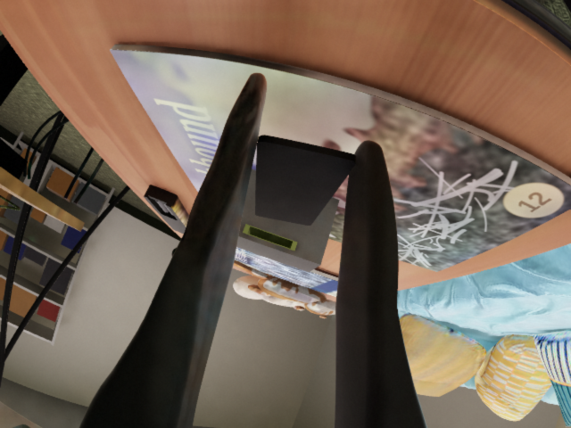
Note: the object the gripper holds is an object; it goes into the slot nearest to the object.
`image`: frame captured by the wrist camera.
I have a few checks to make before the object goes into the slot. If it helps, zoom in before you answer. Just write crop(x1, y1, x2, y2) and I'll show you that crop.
crop(190, 100, 370, 280)
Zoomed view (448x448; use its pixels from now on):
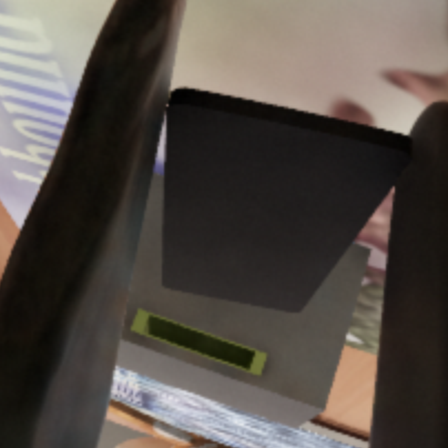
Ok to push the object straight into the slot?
No. Turn the object 9 degrees clockwise, as seen from its rear end. Move the object 3 mm left and 4 mm up in the image. Then push it straight in.
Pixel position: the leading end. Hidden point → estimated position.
[232, 296]
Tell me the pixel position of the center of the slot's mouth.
[199, 342]
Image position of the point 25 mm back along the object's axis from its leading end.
[247, 252]
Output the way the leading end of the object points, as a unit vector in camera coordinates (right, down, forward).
[-0.10, 0.28, 0.95]
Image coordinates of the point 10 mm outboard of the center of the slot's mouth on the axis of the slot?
[201, 332]
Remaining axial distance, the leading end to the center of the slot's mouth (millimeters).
Hard to tell from nearly end-on: about 51 to 70 mm. A look from the side would settle it.
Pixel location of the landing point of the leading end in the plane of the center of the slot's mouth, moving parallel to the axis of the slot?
[209, 357]
